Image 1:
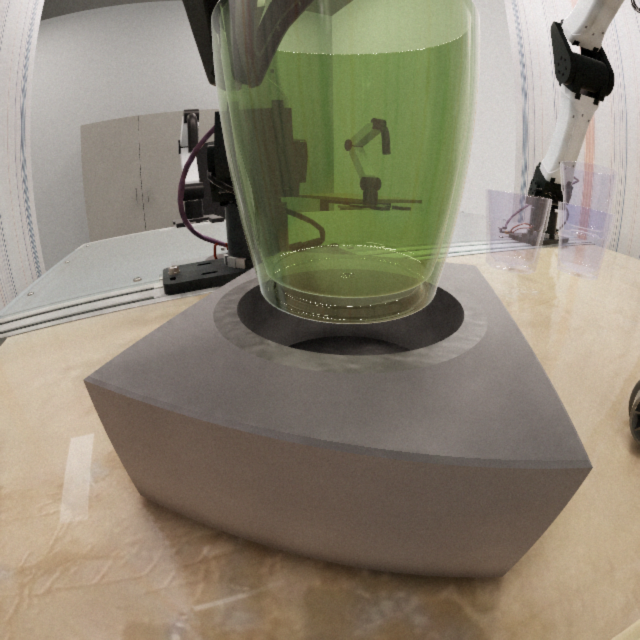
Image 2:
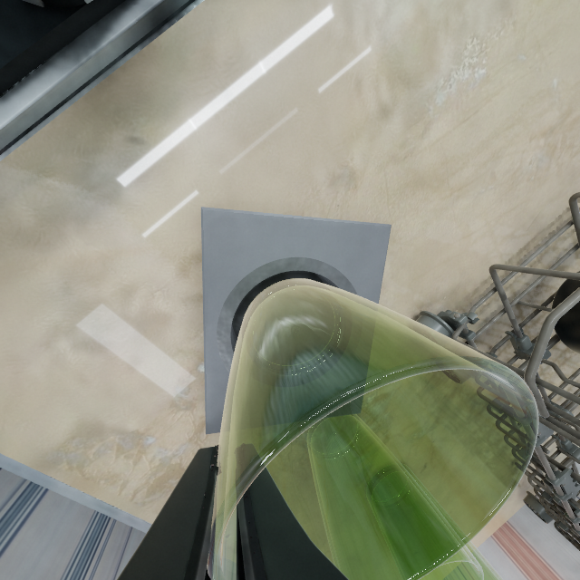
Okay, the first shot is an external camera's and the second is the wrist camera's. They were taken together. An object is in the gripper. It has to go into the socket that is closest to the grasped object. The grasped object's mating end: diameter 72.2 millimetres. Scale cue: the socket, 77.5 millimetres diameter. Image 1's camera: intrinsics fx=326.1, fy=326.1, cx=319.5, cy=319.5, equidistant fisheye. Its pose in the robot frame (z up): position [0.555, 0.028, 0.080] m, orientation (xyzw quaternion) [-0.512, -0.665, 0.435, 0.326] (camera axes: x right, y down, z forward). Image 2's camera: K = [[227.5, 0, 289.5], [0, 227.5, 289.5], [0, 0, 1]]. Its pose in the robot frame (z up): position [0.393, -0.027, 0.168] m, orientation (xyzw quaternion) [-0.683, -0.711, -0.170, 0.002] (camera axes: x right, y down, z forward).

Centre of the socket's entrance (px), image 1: (351, 298)
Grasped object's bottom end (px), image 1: (347, 283)
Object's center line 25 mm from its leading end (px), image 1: (349, 214)
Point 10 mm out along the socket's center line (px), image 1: (351, 270)
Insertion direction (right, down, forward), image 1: [0.01, 0.91, 0.41]
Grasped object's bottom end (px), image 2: (293, 327)
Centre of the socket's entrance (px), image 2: (295, 332)
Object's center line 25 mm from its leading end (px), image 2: (306, 350)
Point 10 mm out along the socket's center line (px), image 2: (299, 339)
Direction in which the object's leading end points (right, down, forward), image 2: [-0.25, -0.31, 0.92]
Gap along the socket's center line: 4 mm
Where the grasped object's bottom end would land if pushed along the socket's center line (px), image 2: (292, 324)
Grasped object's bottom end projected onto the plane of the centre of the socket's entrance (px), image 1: (347, 293)

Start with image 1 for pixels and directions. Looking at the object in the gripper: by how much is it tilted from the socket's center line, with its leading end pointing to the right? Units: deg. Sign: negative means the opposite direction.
0

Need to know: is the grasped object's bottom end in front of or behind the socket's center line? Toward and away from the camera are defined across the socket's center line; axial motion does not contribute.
Behind

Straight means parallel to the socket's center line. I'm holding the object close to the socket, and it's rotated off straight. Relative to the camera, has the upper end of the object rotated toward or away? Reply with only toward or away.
toward

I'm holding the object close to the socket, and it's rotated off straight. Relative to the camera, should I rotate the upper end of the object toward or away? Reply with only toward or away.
away
